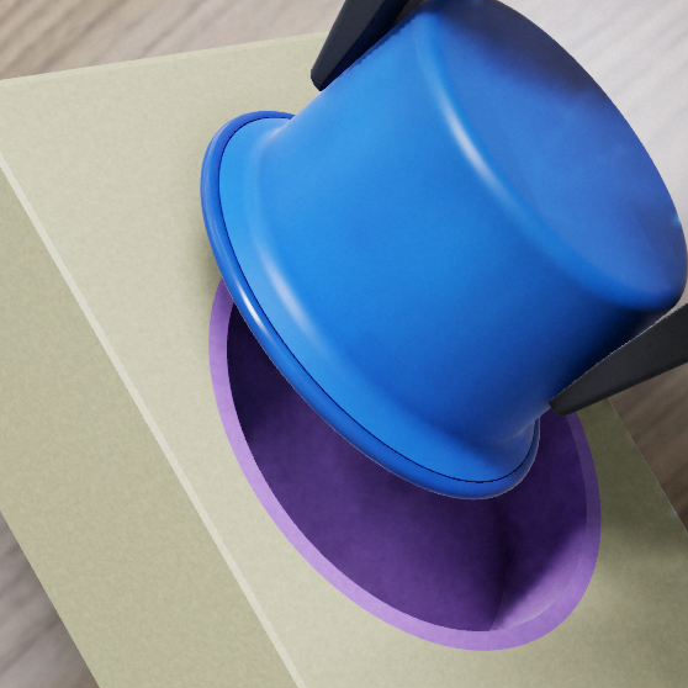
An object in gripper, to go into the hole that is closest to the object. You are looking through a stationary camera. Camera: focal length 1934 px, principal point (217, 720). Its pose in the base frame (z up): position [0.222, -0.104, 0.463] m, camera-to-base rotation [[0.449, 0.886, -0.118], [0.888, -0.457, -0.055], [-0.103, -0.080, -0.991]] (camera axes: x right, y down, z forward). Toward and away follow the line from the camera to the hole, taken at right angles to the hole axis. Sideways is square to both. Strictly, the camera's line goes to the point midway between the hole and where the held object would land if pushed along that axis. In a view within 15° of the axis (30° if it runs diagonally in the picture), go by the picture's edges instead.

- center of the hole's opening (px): (416, 425)
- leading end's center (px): (372, 306)
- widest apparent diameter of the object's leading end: 461 px
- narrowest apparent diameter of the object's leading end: 213 px
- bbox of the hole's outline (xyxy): [228, 230, 586, 630]
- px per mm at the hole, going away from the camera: 3.5
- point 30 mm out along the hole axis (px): (523, 340)
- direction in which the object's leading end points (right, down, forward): [-0.64, 0.46, 0.62]
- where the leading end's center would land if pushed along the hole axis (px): (339, 336)

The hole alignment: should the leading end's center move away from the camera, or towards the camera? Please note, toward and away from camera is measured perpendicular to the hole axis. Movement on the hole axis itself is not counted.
away

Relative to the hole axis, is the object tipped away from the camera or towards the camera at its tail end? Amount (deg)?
11 degrees away

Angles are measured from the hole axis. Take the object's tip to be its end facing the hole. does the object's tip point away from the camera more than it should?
no

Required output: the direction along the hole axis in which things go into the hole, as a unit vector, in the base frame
[0.00, -0.69, -0.72]

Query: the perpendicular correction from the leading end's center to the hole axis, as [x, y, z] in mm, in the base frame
[20.3, 5.2, -5.0]

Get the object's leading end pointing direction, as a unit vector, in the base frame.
[0.05, -0.81, -0.58]
